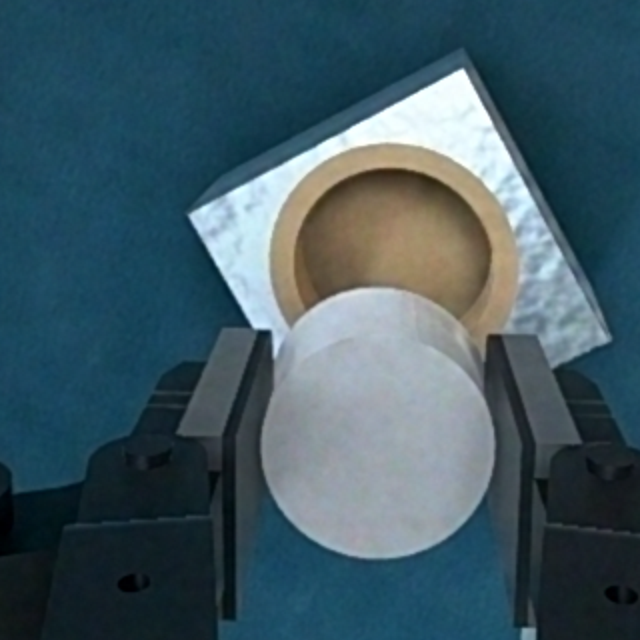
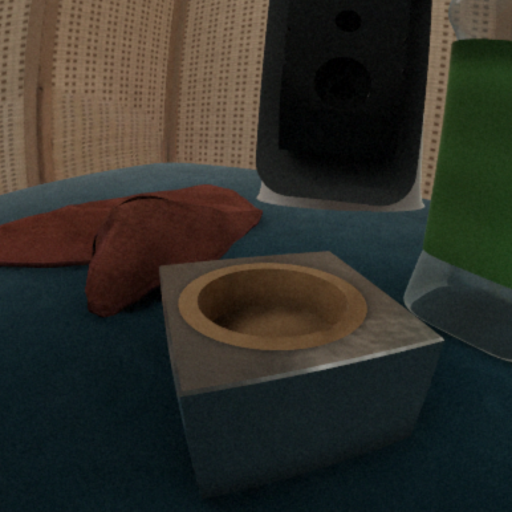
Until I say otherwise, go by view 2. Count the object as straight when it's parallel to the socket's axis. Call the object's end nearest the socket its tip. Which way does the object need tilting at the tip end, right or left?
Left
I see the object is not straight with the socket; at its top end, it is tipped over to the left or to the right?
It is tipped to the left.
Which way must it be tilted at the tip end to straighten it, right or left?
left
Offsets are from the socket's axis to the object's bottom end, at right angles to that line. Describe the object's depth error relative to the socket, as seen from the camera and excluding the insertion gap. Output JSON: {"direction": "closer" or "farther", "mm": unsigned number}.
{"direction": "closer", "mm": 1.4}
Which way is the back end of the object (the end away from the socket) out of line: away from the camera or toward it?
Away from the camera
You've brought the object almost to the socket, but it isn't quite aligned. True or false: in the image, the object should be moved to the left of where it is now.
True
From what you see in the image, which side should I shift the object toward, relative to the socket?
The left
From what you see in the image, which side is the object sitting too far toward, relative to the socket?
The right
